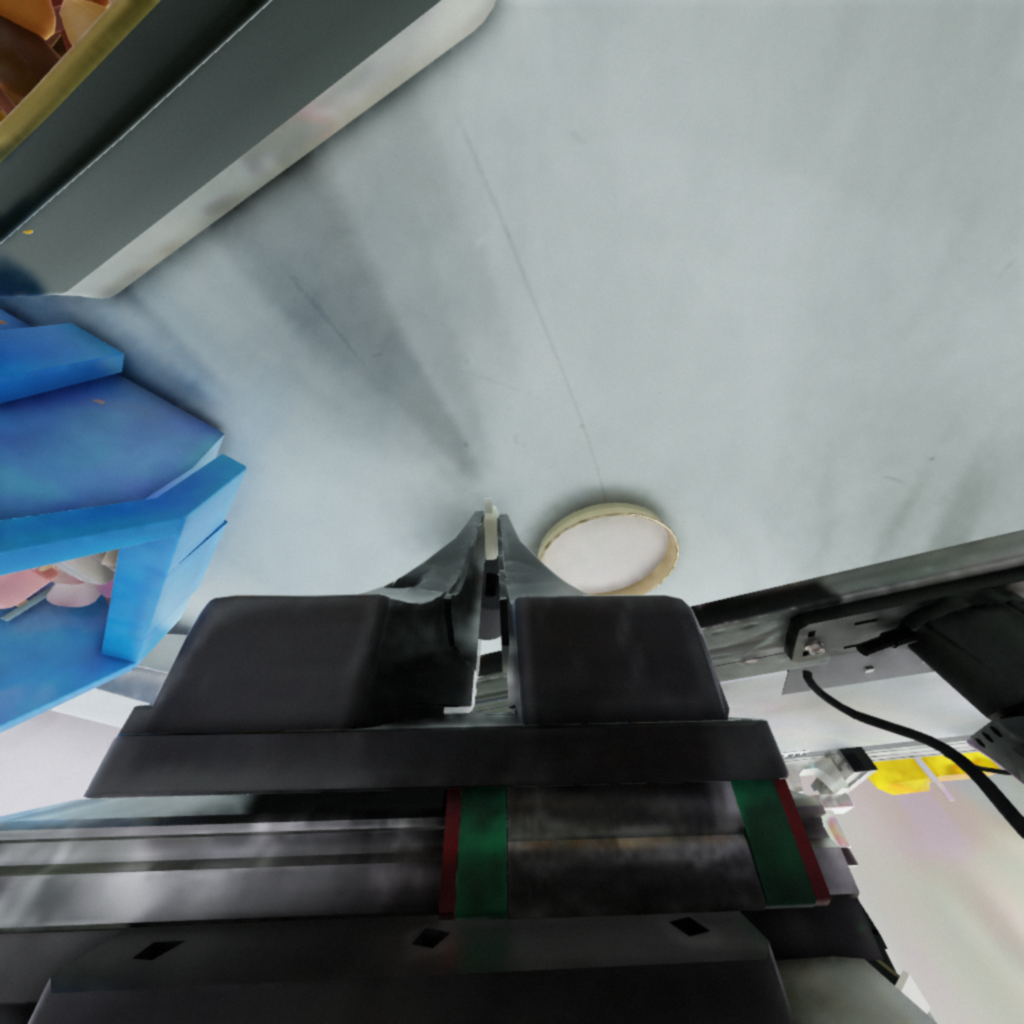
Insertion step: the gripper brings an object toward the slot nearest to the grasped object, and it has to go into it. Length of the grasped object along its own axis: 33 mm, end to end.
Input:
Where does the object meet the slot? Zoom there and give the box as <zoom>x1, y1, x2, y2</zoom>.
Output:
<zoom>410, 480, 580, 650</zoom>
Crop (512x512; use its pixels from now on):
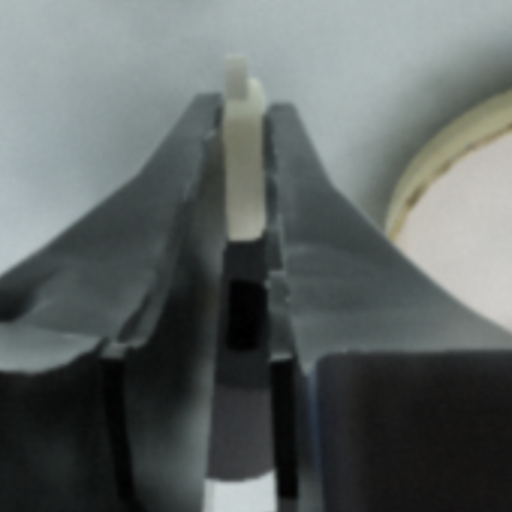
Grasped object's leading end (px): (247, 226)
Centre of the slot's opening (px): (248, 314)
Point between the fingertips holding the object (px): (244, 90)
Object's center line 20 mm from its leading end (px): (244, 128)
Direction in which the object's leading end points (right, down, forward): [-0.01, 0.86, 0.51]
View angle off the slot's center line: 38°
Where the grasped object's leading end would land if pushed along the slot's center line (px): (232, 306)
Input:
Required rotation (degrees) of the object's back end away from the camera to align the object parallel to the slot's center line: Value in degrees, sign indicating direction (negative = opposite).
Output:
-8
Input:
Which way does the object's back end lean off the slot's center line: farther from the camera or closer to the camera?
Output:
Farther
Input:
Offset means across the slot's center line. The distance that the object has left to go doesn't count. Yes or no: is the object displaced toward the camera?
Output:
No
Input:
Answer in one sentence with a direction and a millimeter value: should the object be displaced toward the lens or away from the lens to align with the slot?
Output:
It should be displaced 1.2 mm toward the lens.
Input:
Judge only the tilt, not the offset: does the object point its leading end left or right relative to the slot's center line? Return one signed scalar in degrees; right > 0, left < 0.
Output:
+10
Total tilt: 12°
